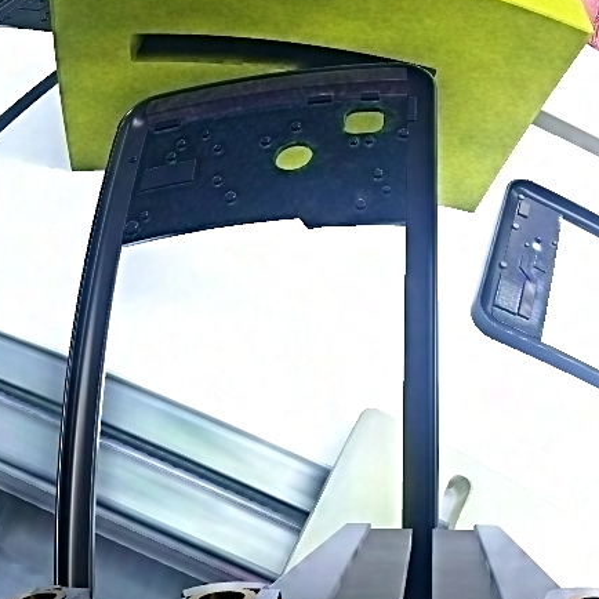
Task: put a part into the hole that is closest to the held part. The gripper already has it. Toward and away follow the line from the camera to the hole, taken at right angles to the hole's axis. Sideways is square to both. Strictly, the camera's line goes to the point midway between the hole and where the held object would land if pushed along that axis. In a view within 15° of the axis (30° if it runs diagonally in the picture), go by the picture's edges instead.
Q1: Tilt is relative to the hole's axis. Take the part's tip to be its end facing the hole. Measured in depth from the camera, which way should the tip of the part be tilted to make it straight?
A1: Away from the camera
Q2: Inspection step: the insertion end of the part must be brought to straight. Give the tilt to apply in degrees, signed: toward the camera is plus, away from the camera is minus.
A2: -9.6°
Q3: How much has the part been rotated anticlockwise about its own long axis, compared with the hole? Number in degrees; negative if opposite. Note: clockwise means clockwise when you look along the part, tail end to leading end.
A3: 19.1
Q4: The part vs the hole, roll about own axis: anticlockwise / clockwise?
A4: Anticlockwise
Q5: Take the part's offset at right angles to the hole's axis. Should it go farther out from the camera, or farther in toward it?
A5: Farther out from the camera, 1.8 mm.
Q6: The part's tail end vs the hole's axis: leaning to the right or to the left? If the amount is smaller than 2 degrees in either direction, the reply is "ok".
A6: Right
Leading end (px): (274,79)
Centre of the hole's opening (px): (282,55)
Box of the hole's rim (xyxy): [130, 33, 437, 94]
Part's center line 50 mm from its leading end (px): (251,227)
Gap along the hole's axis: 16.7 mm
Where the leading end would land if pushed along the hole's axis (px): (282,50)
